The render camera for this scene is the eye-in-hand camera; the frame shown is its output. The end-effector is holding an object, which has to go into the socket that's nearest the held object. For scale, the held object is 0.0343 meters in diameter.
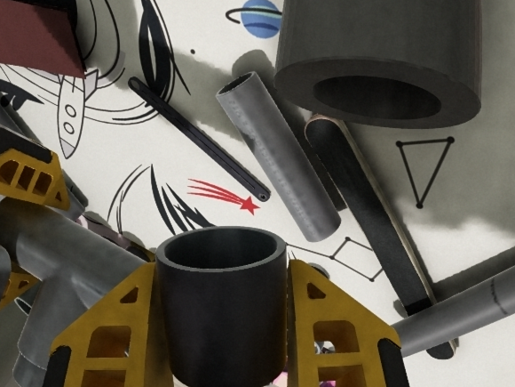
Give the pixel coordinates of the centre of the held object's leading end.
(220, 245)
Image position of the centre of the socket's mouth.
(376, 100)
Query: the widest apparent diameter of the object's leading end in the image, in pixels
132 px
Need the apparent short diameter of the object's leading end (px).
47 px
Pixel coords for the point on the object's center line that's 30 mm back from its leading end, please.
(226, 344)
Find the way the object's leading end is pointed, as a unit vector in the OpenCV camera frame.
[-0.05, -0.93, -0.37]
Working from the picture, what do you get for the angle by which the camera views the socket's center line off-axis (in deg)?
72.0 deg
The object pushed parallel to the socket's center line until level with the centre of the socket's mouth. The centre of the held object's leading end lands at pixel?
(246, 69)
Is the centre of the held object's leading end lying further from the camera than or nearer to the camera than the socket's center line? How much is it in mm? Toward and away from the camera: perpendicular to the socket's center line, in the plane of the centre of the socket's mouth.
nearer, 11.2 mm
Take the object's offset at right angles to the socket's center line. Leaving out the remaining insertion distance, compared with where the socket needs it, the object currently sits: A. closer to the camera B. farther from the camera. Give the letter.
A
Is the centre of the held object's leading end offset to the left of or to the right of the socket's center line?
left
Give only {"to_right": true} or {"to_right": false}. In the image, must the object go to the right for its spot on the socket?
{"to_right": true}
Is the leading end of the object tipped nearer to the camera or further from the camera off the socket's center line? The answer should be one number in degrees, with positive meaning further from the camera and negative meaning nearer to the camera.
-20.1
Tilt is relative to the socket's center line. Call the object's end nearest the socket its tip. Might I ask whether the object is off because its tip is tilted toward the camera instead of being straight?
Yes
